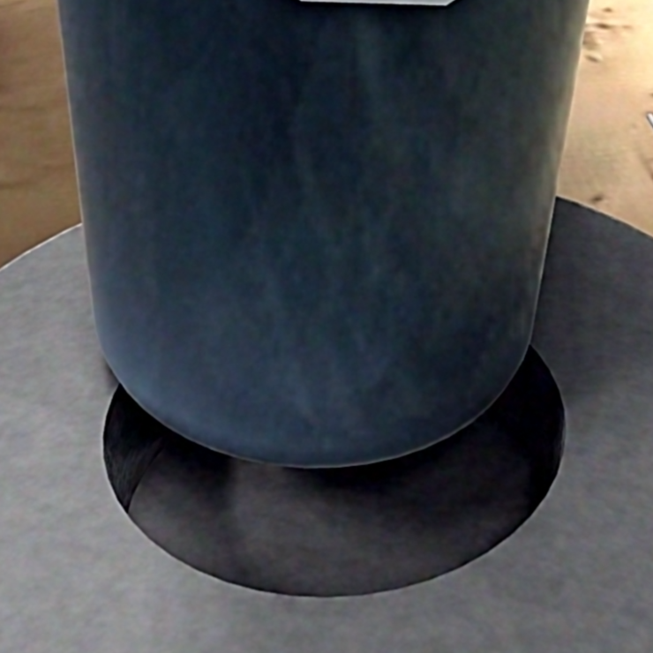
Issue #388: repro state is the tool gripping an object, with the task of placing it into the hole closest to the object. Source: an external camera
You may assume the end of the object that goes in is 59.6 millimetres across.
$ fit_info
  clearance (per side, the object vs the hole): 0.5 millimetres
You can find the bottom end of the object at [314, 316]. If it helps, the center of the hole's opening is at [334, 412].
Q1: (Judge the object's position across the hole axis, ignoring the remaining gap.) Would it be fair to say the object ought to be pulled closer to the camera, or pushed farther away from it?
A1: pulled
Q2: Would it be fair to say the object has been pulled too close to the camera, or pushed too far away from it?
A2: pushed
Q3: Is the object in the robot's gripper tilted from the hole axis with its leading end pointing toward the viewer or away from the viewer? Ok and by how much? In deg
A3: 3.2° away
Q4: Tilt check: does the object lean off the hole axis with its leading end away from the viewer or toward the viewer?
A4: Away
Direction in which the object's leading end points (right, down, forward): [-0.04, 0.78, 0.62]
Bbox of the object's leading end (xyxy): [102, 193, 523, 475]
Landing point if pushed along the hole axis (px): [316, 347]
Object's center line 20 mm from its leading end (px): [317, 199]
